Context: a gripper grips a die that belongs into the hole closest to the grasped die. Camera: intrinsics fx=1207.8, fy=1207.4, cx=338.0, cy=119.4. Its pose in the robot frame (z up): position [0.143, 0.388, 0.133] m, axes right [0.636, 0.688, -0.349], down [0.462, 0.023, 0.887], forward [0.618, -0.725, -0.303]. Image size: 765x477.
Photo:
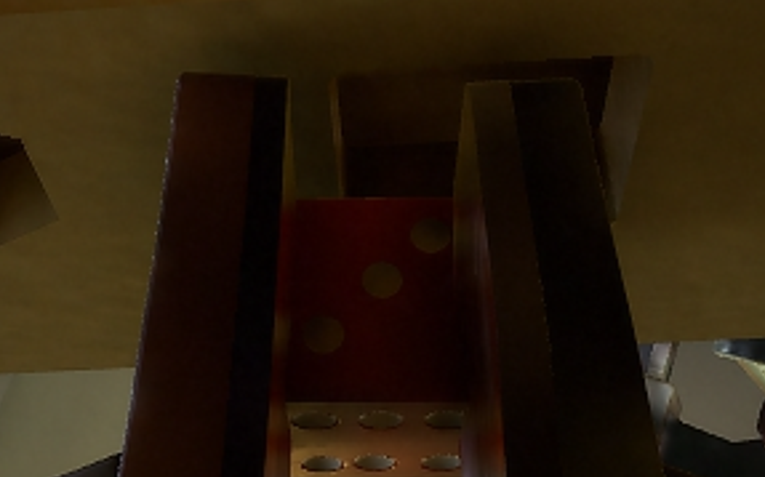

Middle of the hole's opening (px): (484, 156)
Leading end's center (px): (374, 248)
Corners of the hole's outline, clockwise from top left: (320, 73), (655, 53), (621, 225), (345, 240)
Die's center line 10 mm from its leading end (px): (374, 379)
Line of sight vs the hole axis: 54.8°
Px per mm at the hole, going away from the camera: 8.4
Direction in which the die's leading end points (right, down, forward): [0.02, -0.80, 0.60]
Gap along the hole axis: 4 mm
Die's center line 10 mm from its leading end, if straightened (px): (378, 379)
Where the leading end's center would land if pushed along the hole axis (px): (372, 204)
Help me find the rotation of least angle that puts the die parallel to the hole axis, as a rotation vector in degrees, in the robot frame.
[-2, 0, 0]
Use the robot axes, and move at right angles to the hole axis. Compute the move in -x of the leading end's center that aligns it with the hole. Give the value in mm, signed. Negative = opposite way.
0
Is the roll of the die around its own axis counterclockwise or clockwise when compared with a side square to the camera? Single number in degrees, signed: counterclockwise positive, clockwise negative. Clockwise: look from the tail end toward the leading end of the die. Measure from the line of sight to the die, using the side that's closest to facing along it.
0.9
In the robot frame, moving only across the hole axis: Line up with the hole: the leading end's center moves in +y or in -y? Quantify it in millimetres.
+y, 8 mm
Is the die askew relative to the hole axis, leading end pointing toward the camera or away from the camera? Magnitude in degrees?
Toward, 0.5°
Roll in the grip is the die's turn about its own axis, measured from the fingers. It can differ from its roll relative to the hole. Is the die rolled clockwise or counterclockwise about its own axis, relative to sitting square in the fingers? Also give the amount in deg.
Counterclockwise, 1.7°
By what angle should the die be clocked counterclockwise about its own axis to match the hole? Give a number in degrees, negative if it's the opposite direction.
2.4
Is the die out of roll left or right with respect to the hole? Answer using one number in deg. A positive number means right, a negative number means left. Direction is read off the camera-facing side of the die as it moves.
2.4
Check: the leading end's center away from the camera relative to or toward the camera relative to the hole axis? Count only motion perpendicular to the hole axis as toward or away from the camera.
Away
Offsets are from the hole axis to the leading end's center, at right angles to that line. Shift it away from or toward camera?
Toward
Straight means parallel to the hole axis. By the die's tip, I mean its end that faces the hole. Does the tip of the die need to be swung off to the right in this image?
No.
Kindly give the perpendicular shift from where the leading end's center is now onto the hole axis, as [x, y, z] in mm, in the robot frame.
[0.2, 8.5, -4.5]
